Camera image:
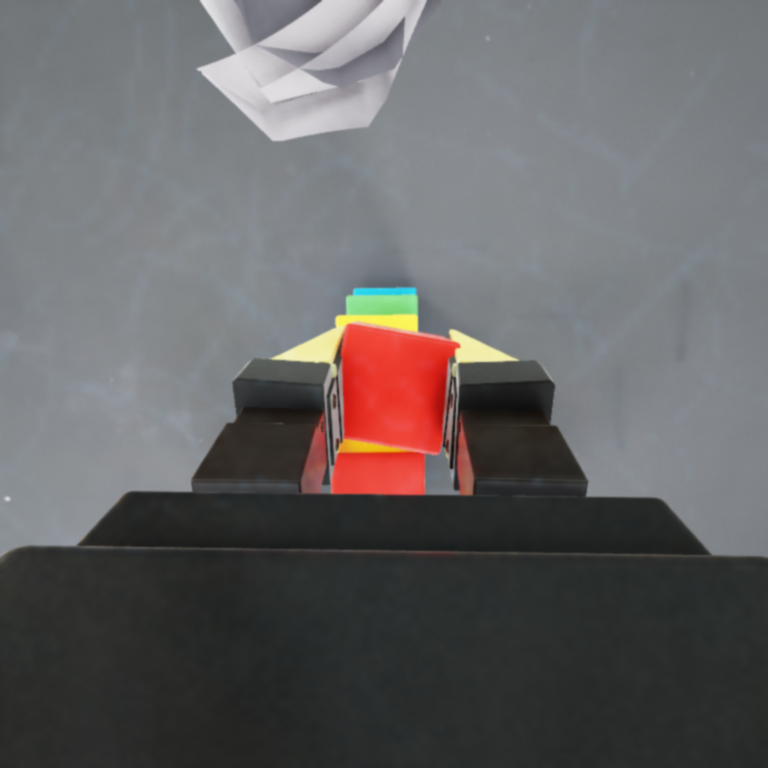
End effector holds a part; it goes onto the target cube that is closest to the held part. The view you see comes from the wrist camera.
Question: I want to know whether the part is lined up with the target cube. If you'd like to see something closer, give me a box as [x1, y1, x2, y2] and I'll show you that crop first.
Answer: [300, 240, 490, 430]
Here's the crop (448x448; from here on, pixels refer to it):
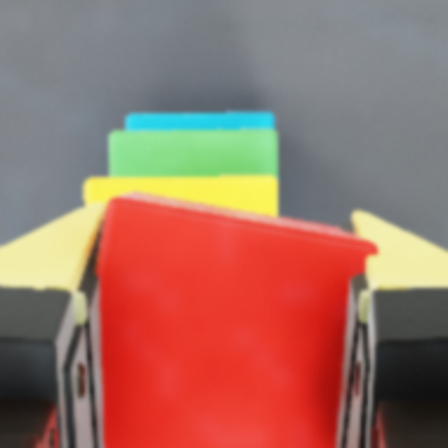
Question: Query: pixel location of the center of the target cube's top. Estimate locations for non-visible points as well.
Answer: (181, 274)
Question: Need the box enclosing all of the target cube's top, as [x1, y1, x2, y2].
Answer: [82, 174, 279, 371]
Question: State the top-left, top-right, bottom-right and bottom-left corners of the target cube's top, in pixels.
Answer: (82, 177), (278, 174), (279, 370), (86, 371)
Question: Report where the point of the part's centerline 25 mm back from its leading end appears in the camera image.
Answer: (220, 349)
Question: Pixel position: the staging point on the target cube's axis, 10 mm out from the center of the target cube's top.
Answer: (178, 277)
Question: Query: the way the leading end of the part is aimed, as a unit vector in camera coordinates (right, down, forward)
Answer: [0.02, -0.14, 0.99]
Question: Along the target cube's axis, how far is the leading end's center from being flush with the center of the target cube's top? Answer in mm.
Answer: Hard to tell when looking along the axis: about 20 to 40 mm. A side view would help.
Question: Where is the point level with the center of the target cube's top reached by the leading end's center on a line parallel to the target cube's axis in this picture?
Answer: (223, 304)
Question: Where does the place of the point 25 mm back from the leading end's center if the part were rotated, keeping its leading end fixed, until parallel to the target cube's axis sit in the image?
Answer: (217, 341)
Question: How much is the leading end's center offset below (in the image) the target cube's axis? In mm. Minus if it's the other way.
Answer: +5
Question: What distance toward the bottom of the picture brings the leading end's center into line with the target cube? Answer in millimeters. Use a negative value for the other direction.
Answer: -5
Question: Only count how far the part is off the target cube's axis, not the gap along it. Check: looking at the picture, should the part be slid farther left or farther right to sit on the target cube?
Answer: Farther left
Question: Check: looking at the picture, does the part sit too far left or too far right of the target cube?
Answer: Too far right
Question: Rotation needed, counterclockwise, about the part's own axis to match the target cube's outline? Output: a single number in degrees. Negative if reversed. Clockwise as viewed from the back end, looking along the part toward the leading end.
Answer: +11
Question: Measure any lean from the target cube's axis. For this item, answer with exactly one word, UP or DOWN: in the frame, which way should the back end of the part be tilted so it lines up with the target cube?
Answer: UP
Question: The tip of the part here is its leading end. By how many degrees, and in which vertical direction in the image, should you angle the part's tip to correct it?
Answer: 2° down
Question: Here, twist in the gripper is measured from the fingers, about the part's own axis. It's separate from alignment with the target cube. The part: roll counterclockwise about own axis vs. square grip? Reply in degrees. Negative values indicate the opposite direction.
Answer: -10
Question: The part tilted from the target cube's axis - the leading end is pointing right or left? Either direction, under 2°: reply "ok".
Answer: ok
